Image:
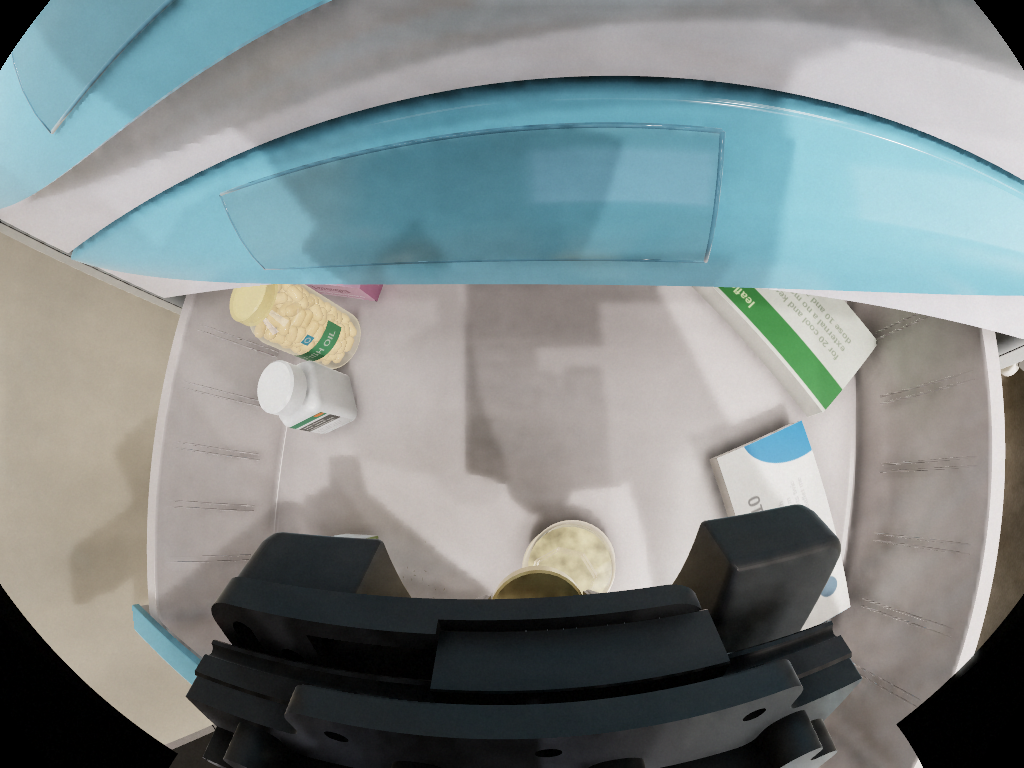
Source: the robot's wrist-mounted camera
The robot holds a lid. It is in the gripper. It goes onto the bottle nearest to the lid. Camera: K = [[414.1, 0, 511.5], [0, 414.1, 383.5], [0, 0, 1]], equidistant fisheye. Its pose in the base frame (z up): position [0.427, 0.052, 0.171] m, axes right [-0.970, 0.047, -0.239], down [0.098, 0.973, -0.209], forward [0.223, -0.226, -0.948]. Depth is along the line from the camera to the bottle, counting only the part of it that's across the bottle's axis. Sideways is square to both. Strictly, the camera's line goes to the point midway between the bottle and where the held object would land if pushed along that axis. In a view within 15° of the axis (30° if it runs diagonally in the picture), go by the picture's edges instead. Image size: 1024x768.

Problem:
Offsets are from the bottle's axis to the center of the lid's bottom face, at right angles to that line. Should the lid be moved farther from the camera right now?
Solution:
No
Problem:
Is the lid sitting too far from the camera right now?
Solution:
Yes
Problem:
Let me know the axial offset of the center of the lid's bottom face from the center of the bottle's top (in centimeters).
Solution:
2.49 cm
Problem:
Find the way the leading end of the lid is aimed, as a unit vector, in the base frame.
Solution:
[0.21, 0.02, -0.98]
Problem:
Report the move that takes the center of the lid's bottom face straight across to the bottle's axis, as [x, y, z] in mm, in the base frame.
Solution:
[-7.1, -4.9, 0.0]
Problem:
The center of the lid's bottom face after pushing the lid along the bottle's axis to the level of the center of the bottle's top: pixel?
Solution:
(547, 592)
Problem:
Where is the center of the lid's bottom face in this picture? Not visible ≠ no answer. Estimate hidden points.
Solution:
(537, 608)
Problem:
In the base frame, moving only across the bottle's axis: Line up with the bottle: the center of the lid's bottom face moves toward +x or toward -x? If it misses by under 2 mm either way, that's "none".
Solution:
-x
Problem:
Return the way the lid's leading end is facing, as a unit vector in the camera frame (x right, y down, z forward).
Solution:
[0.03, 0.24, 0.97]
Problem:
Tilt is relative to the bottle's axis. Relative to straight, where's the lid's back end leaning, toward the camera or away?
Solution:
It's leaning toward the camera.
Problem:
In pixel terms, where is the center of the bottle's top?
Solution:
(562, 581)
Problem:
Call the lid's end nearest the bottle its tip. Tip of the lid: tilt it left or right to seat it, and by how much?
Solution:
Right by 10°
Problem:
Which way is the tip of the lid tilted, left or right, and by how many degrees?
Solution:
Left, 10 degrees
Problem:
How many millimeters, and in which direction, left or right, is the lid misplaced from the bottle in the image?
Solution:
3.8 mm, left
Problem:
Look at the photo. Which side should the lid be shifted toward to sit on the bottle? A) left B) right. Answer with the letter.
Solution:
B
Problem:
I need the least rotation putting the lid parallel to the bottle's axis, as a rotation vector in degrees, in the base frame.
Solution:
[-1, 12, 0]
